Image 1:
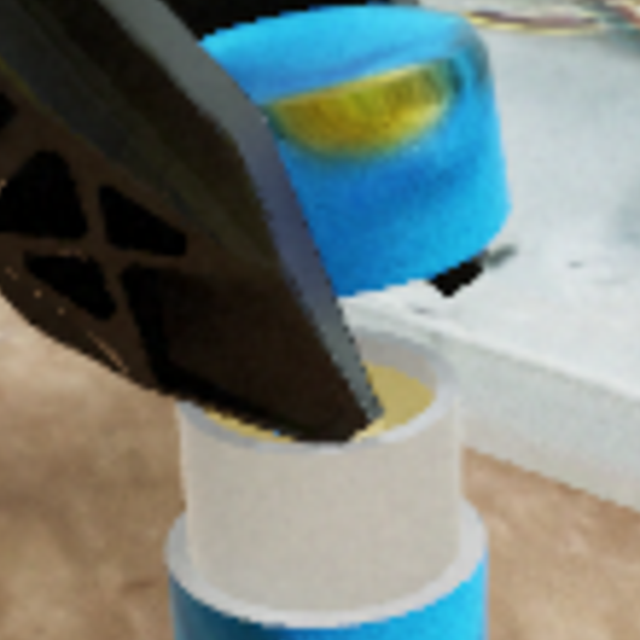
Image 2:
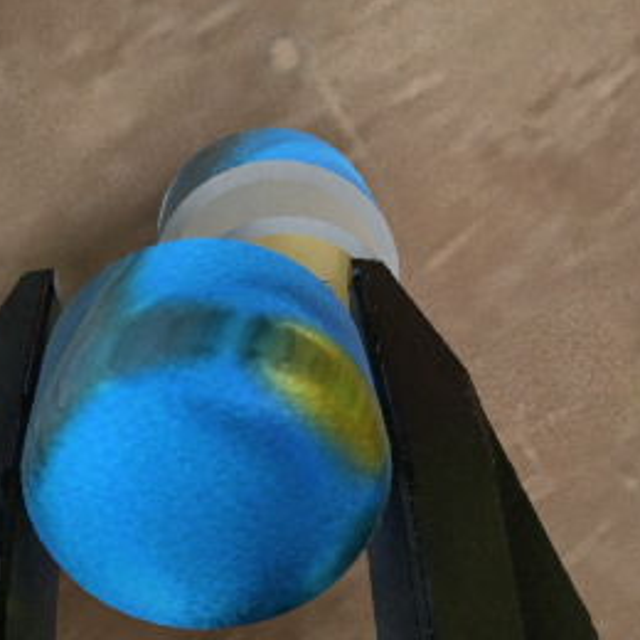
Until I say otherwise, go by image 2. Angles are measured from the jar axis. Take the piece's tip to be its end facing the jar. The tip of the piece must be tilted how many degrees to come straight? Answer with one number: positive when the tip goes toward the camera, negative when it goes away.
-7.2°
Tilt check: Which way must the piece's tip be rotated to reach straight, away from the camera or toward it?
The tip must be rotated 7.2° away from the camera.
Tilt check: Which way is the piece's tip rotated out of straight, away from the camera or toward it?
The tip is rotated 7.2° toward the camera.
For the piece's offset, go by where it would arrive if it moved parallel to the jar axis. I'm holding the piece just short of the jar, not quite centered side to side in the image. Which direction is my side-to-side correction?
Rightward.
